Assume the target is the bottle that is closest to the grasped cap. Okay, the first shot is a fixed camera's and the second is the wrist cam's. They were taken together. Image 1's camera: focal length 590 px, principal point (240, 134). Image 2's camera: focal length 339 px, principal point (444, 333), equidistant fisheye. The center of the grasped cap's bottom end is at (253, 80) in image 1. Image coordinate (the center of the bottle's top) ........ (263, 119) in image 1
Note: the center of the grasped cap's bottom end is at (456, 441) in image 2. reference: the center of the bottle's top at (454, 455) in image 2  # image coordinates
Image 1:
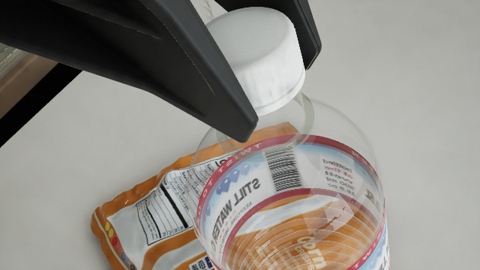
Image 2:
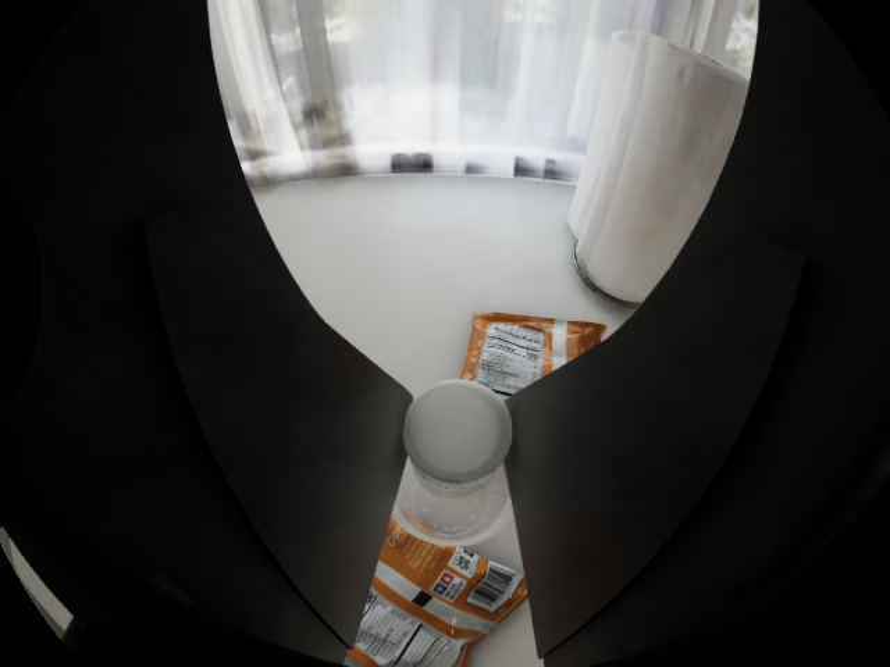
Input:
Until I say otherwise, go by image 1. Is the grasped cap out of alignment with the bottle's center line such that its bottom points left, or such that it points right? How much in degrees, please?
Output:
0.8° right

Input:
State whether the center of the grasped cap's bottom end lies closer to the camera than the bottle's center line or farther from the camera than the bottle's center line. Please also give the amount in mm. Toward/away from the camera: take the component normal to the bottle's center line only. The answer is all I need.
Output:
0.5 mm closer

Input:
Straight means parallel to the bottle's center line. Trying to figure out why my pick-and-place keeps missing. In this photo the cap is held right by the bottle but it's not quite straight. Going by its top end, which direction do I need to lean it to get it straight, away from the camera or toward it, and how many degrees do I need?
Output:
Toward the camera, 1.5°

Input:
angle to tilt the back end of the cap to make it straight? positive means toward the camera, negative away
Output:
+1.5°
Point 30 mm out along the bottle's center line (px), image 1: (239, 38)
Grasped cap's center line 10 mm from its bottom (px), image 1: (244, 52)
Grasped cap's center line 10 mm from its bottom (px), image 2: (457, 433)
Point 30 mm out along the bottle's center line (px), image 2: (458, 429)
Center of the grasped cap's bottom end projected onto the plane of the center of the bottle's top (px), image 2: (455, 453)
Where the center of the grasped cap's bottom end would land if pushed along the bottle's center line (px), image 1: (265, 120)

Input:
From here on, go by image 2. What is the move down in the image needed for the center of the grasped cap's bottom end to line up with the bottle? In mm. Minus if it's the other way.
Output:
0.6

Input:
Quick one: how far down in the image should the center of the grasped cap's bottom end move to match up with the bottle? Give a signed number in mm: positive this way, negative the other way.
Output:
0.6
